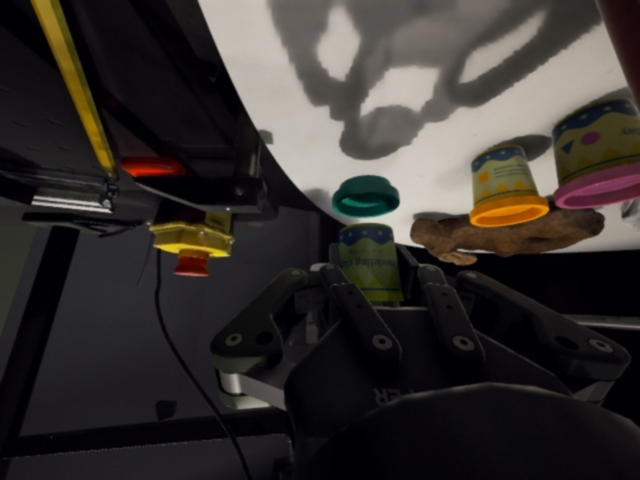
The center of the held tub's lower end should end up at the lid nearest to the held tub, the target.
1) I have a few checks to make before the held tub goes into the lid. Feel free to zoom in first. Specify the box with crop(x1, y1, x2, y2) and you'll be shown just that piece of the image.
crop(260, 150, 440, 330)
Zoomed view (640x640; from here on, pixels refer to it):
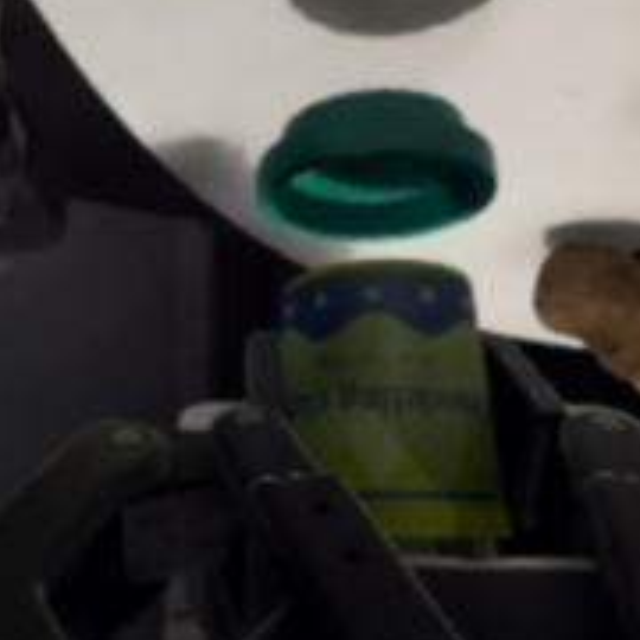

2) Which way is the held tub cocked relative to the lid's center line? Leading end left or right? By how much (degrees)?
Left, 1 degree

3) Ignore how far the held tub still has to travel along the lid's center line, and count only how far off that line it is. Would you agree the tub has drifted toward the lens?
Yes

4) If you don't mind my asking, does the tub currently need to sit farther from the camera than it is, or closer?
farther

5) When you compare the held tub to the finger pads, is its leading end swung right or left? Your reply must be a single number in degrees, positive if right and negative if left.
0

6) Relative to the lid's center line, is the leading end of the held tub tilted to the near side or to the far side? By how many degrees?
0 degrees

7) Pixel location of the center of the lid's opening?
(374, 202)

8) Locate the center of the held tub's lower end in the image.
(375, 285)

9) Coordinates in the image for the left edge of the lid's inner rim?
(274, 207)

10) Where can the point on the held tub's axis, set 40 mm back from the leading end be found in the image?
(383, 486)

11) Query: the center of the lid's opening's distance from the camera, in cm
18.2 cm

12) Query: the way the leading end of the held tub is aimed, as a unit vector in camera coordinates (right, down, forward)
[0.01, -0.97, 0.25]

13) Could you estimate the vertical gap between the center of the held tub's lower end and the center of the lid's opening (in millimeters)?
20.7 mm

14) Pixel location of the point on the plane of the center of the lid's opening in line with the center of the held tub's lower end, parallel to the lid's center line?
(373, 191)
